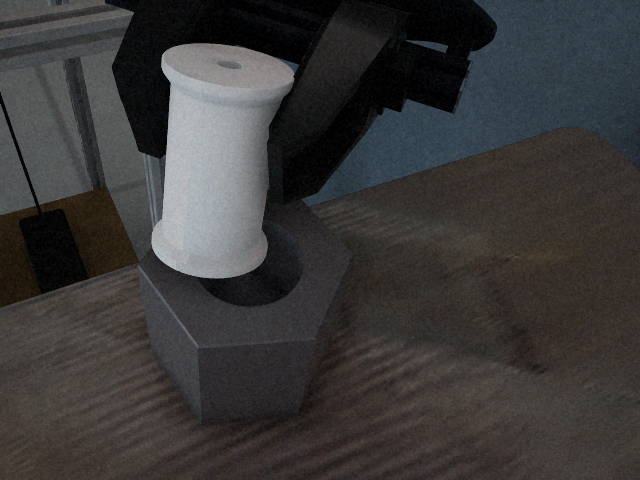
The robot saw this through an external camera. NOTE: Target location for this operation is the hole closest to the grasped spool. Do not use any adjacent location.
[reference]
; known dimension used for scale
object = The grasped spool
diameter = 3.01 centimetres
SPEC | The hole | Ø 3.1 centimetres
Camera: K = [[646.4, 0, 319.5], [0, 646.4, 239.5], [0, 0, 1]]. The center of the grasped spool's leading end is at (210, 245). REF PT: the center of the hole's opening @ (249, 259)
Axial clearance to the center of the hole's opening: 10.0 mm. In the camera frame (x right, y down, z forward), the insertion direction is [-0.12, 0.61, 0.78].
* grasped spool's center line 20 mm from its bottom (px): (217, 178)
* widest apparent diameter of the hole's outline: 111 px
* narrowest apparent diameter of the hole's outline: 89 px
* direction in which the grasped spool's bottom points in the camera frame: [-0.18, 0.84, 0.52]
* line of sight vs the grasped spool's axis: 57 degrees
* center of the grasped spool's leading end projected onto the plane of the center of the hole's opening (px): (210, 267)
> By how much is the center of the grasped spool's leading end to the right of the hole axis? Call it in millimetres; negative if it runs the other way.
-10.7
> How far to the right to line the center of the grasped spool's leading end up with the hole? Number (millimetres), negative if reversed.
10.7
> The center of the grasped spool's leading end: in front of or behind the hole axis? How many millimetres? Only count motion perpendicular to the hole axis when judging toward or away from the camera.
in front, 2.8 mm
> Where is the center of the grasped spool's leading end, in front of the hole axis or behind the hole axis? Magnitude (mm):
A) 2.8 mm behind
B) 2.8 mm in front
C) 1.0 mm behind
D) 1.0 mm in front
B
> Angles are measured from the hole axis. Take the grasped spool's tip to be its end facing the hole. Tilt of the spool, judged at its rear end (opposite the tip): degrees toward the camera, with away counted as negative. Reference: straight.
-20°
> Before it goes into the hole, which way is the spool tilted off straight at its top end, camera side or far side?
Far side
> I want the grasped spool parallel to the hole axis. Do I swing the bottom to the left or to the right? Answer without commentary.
right
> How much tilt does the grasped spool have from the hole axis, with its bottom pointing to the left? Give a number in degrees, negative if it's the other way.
5
